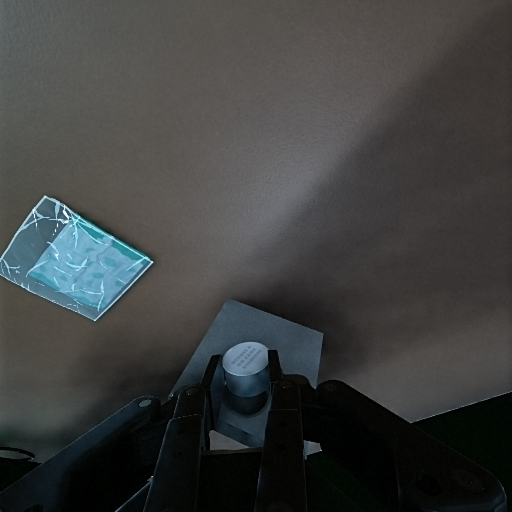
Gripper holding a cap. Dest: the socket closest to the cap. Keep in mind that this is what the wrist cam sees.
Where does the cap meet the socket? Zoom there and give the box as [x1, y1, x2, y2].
[200, 340, 300, 440]
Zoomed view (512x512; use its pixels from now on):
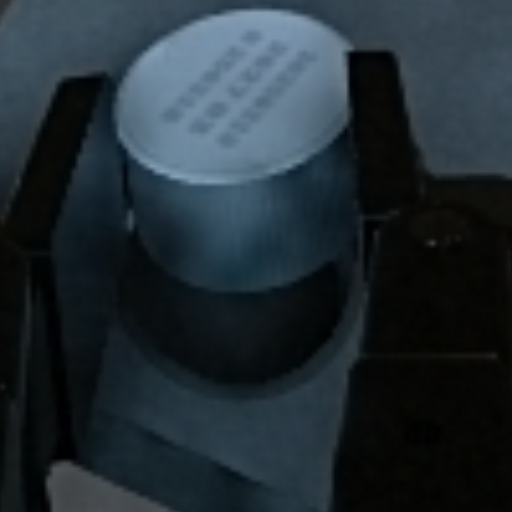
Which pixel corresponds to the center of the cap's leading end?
(254, 190)
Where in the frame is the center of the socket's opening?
(238, 253)
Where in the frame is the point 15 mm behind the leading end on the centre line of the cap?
(238, 89)
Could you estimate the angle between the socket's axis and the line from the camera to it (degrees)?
24°
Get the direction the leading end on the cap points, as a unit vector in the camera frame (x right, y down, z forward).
[0.12, 0.95, 0.29]
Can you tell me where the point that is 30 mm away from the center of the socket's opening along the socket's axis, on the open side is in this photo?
(270, 138)
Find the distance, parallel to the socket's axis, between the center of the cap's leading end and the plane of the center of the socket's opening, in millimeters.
18 mm
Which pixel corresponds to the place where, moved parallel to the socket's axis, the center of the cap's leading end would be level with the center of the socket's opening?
(236, 254)
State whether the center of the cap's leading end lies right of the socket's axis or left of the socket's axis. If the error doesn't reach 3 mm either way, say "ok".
ok
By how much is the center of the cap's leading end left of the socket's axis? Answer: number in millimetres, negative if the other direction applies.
0
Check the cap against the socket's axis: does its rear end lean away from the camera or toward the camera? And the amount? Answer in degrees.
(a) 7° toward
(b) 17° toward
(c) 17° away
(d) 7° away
c
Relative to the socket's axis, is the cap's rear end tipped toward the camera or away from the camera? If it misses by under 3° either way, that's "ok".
Away
